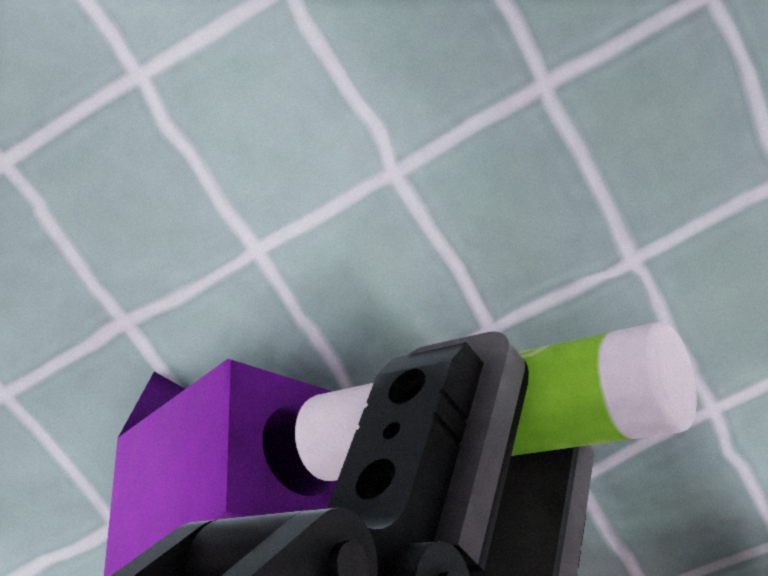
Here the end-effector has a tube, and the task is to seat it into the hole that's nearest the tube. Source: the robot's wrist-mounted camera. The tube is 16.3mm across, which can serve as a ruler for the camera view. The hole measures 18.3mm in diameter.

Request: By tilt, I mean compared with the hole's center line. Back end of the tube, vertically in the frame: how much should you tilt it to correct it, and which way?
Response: 14°, up
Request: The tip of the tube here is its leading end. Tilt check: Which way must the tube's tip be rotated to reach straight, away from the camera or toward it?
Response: The tip must be rotated 3° away from the camera.
